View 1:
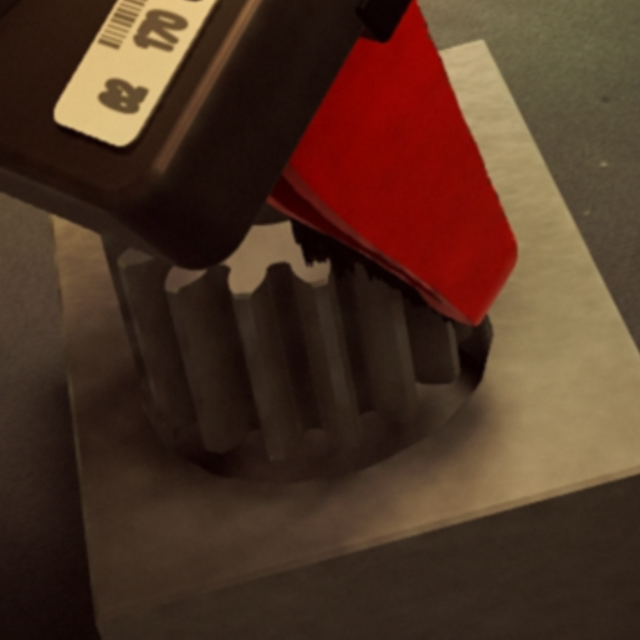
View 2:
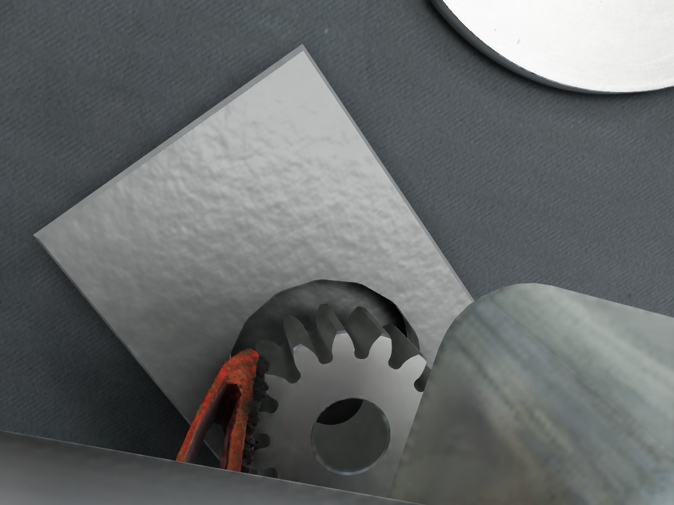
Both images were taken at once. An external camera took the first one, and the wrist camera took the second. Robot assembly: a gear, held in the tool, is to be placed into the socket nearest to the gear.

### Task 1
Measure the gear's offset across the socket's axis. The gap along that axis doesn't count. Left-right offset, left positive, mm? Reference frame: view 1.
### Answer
1.0 mm
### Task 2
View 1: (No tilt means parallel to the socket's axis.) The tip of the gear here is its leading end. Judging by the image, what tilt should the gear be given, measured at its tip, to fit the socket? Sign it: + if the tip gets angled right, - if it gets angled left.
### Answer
3°
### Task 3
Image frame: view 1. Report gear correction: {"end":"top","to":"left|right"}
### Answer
{"end":"top","to":"left"}
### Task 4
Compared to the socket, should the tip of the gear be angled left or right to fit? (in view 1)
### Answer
Right.
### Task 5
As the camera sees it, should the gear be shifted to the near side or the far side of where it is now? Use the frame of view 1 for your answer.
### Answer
the far side
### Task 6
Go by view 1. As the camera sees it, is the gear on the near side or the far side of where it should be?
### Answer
the near side
